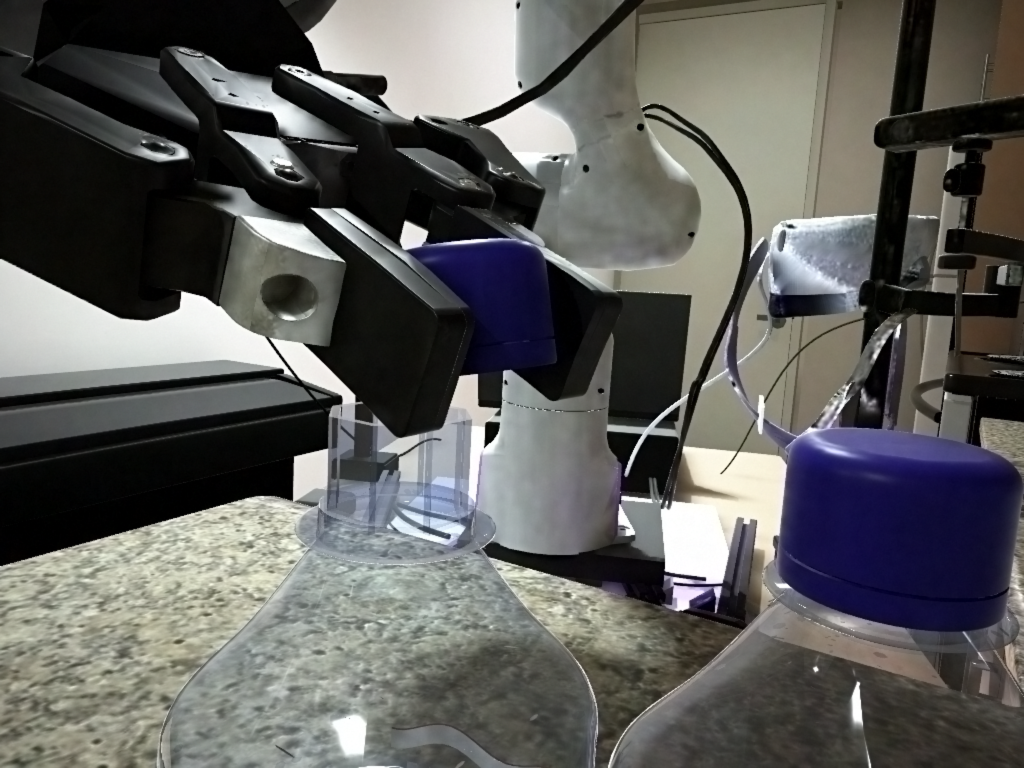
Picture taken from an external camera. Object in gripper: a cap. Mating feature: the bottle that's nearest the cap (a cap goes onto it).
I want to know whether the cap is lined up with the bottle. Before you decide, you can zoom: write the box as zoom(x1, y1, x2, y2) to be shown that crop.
zoom(260, 80, 720, 540)
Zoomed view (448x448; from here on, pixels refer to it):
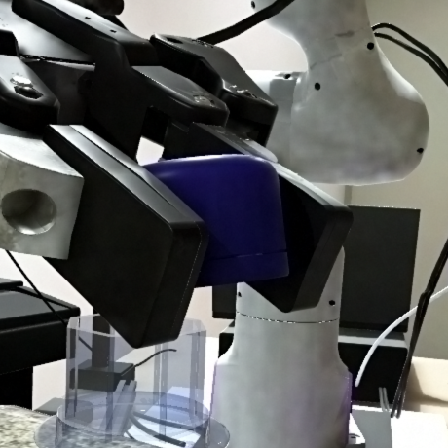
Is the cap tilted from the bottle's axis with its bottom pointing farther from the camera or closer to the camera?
closer
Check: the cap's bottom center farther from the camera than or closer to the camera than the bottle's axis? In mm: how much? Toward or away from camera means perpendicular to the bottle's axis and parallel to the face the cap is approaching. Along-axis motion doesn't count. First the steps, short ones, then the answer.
Bottom at (206, 284), bottle at (137, 323)
Gap along the axis ≈ 6.3 mm
Pushed straight on, it lands at (204, 320)
Its miss has a component of 5.6 px farther from the camera
Scale that way ≈ 1.03 px/mm
Offset = 5.6 / 1.03 = 5.4 mm
So: farther, 5.4 mm
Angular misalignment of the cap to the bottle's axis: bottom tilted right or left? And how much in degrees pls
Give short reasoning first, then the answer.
Bottom at (206, 284)
20 mm back along its center line: (192, 169)
If it were straight, that would be at (211, 168)
The difference has a component of 18.8 px left
At about 5.84 px/mm, that's 18.8 / 5.84 = 3.2 mm
Its upper end leans asin(3.2 / 20) = 9° that way, so its bottom points right
So: right, 9 degrees
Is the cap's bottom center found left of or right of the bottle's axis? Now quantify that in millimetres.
right, 11.3 mm
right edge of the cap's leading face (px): (288, 274)
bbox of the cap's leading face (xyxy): [122, 275, 289, 295]
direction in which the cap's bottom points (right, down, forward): [0.12, 0.99, 0.04]
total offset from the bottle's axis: 12.5 mm
